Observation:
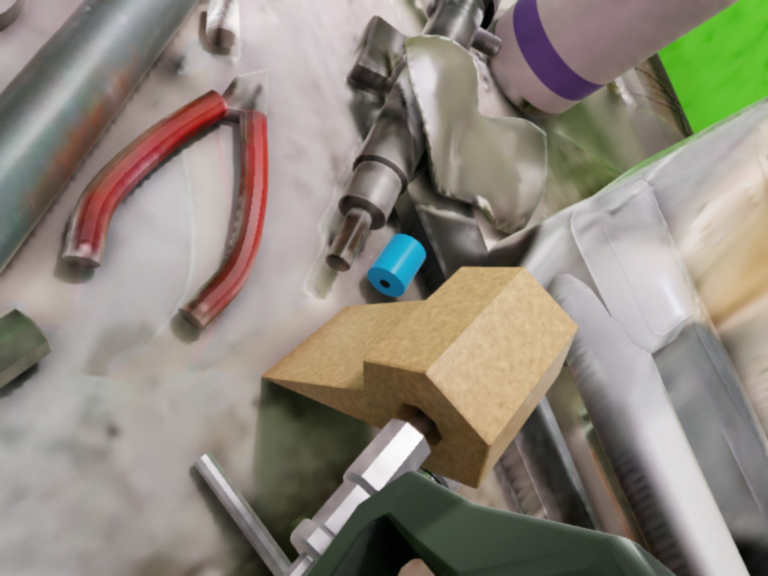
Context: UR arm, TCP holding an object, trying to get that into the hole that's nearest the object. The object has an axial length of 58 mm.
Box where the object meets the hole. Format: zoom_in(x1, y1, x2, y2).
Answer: zoom_in(220, 296, 500, 576)
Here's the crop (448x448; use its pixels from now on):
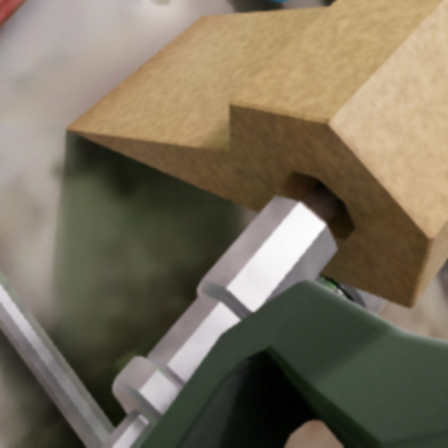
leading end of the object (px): (304, 224)
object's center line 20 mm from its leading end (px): (215, 332)
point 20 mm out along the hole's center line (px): (232, 303)
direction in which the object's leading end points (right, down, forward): [0.61, -0.55, 0.57]
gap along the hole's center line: 5.4 mm
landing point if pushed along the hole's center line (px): (326, 199)
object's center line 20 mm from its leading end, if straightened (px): (212, 329)
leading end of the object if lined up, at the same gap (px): (296, 230)
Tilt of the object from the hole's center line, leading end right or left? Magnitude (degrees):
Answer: left, 1 degree
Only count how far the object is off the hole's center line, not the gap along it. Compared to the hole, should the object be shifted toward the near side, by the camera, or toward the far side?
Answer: Toward the far side, 3.3 mm.
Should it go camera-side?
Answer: No.
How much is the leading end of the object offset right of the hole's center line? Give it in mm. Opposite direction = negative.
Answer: 0.3
